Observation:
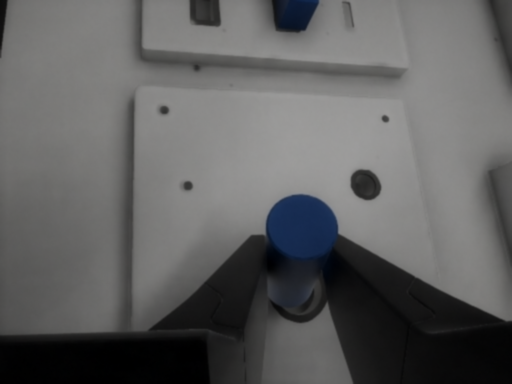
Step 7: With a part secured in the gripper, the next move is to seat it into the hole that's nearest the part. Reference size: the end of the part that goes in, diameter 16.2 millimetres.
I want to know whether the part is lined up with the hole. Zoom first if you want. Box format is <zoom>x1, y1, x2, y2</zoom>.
<zoom>210, 150, 440, 380</zoom>
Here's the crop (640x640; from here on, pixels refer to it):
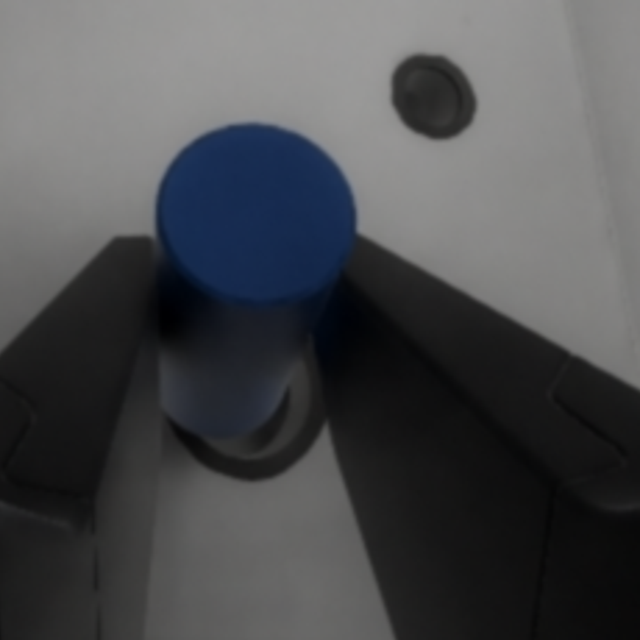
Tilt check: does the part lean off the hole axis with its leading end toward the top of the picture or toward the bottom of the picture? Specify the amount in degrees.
13° down
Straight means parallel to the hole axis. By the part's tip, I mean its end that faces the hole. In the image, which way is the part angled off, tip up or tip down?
Tip down
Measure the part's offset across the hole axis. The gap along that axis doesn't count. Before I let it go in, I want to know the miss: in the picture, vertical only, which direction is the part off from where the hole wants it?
Up
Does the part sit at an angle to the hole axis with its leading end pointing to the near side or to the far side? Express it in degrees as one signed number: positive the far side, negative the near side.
11
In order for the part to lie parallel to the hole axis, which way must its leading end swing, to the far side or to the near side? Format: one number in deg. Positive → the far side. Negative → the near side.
-11
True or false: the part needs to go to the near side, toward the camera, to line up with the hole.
False
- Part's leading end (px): [218, 371]
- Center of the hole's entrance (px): [247, 387]
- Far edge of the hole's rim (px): [310, 373]
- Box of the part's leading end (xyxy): [150, 306, 285, 439]
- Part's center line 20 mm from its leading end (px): [229, 320]
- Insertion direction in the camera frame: [-0.22, 0.29, 0.93]
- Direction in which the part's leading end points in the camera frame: [0.01, 0.47, 0.88]
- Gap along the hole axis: 4.2 mm
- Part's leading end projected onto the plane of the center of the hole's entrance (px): [208, 373]
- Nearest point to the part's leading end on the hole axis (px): [258, 385]
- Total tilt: 17°
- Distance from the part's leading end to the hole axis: 5.3 mm
